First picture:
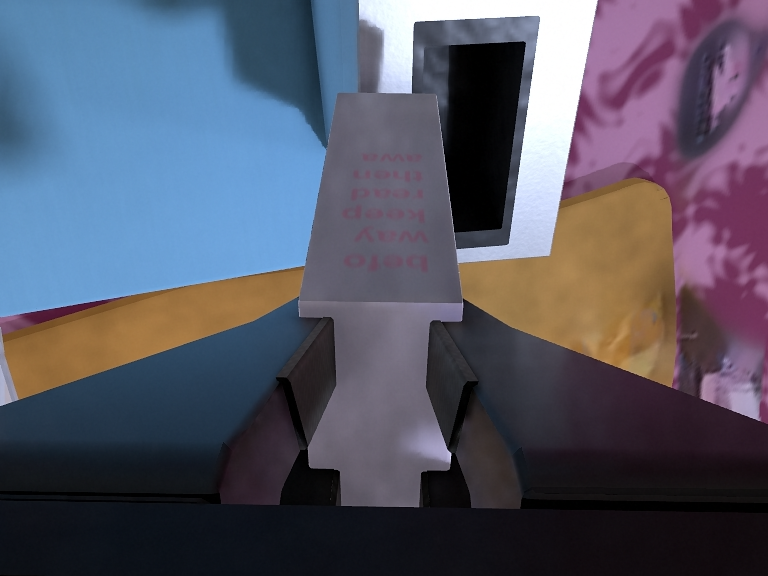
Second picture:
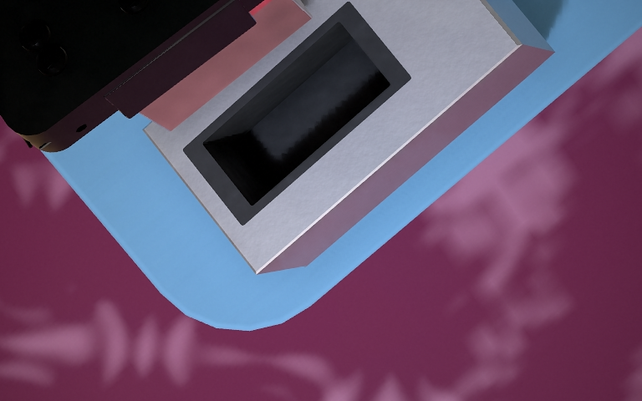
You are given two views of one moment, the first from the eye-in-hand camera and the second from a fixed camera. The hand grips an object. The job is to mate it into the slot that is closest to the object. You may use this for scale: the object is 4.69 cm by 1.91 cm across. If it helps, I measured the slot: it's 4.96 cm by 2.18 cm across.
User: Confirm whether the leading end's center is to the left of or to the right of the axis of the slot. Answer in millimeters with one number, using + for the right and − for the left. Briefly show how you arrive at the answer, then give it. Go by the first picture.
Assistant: Leading end at (385, 201), slot at (466, 146)
Gap along the axis ≈ 20.1 mm
Pushed straight in, it lands at (374, 151)
Its miss has a component of 89.7 px to the left
Scale that way ≈ 4.38 px/mm
Offset = 89.7 / 4.38 = 20.5 mm
Final answer: -20.5

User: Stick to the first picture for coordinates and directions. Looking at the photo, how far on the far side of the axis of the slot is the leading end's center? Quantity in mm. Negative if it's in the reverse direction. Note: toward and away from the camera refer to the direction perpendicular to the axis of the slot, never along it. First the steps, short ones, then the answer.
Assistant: The first picture: leading end at (385, 201), slot at (466, 146)
The second picture: leading end at (220, 47), slot at (295, 114)
Let g be the gap along the axis, d the offset away from the first picture's camera, and s the offset to the right in the first picture
s ≈ -20.5 mm
In the first picture it looks 3.9 mm out along the axis: 0.56 g + 0.83 d + 0.08 s = 3.9
In the second picture it looks -16.1 mm across the axis (down is positive): 0.86 d + 0.5 s = -16.1
Solving: g = 20.0 mm, d = -6.8 mm
Final answer: -6.8

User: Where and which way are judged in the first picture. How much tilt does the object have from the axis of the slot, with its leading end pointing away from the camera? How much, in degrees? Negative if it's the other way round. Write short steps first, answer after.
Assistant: Leading end at (385, 201)
50 mm back along its center line: (381, 351)
If it were straight, that would be at (425, 381)
The difference has a component of 37.0 px nearer to the camera
At about 4.32 px/mm, that's 37.0 / 4.32 = 8.6 mm
Its back end leans asin(8.6 / 50) = 10° that way, so its leading end points further from the camera
Final answer: +10

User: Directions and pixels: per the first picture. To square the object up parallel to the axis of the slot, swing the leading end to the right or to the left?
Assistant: left
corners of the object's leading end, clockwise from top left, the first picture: (336, 91), (436, 92), (426, 295), (342, 294)
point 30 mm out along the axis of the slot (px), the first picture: (497, 224)
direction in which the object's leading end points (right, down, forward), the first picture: [0.01, -0.56, 0.83]
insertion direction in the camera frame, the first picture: [-0.13, -0.66, 0.74]
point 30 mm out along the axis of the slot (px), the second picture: (258, 112)
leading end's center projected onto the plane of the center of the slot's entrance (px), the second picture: (246, 50)

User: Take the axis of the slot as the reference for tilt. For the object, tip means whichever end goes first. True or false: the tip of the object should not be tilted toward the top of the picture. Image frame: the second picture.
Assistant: False

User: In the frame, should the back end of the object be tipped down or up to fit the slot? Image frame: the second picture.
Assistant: down
